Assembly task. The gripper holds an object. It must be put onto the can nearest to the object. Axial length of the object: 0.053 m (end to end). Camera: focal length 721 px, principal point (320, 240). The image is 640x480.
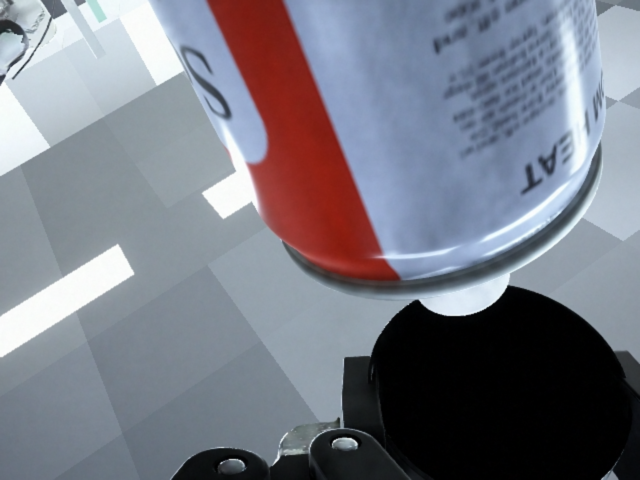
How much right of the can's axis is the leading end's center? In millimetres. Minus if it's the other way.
1
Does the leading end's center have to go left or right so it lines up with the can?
Left
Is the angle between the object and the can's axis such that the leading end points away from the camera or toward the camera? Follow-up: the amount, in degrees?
Toward, 7°
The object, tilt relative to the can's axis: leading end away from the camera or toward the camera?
Toward
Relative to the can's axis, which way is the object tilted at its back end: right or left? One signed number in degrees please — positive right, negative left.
-16
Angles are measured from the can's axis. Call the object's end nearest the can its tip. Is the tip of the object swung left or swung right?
It's swung right.
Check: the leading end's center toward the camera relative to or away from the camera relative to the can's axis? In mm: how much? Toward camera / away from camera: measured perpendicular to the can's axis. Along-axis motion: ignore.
Away, 1 mm
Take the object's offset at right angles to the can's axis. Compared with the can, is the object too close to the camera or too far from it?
Too far
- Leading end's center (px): (496, 381)
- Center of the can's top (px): (462, 282)
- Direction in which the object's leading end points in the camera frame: [-0.05, -0.69, -0.73]
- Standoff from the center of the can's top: 31 mm
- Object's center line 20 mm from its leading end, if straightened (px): (512, 434)
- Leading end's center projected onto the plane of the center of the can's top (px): (464, 275)
